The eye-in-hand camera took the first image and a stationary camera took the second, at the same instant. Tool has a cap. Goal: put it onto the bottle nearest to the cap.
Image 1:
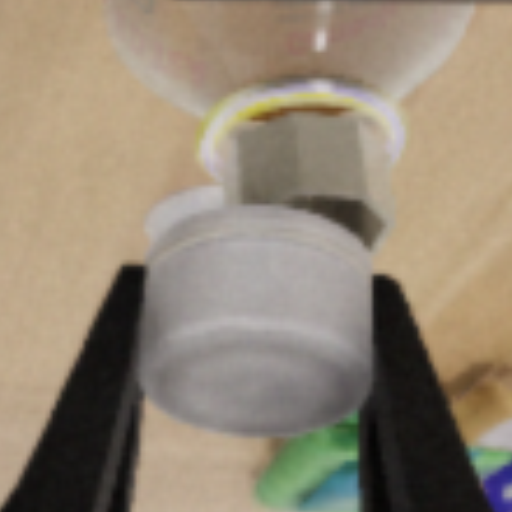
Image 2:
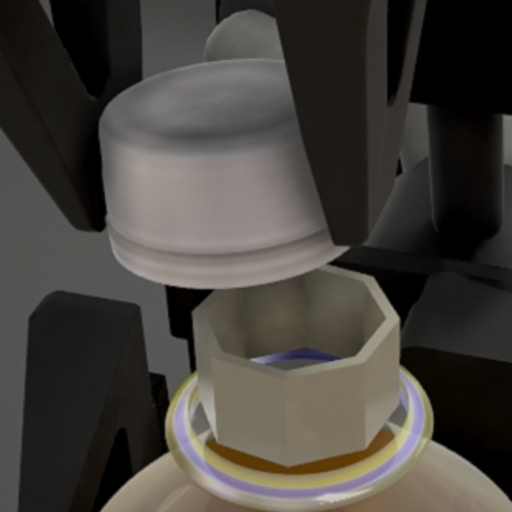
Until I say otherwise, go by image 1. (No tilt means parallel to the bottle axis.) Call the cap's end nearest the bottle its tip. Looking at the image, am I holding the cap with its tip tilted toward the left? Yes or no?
No

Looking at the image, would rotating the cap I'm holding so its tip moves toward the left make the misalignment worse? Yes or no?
No

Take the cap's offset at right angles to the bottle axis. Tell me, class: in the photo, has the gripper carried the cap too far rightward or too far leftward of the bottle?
It has carried it too far leftward.

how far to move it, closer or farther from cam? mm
farther, 5 mm

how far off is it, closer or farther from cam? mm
closer, 5 mm

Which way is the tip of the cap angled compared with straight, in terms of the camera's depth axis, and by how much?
Away from the camera, 5°
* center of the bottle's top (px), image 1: [311, 233]
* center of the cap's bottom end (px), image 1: [258, 272]
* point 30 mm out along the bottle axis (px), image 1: [332, 455]
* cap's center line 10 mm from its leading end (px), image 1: [256, 343]
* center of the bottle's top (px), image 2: [295, 315]
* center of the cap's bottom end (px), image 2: [238, 226]
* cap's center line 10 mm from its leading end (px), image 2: [229, 148]
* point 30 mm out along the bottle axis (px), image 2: [286, 82]
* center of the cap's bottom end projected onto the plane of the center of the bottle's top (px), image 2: [242, 284]
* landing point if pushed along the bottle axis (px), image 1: [255, 217]

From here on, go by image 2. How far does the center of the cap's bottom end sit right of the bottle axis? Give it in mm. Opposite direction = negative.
-6

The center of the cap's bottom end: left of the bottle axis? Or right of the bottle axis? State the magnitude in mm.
6 mm left
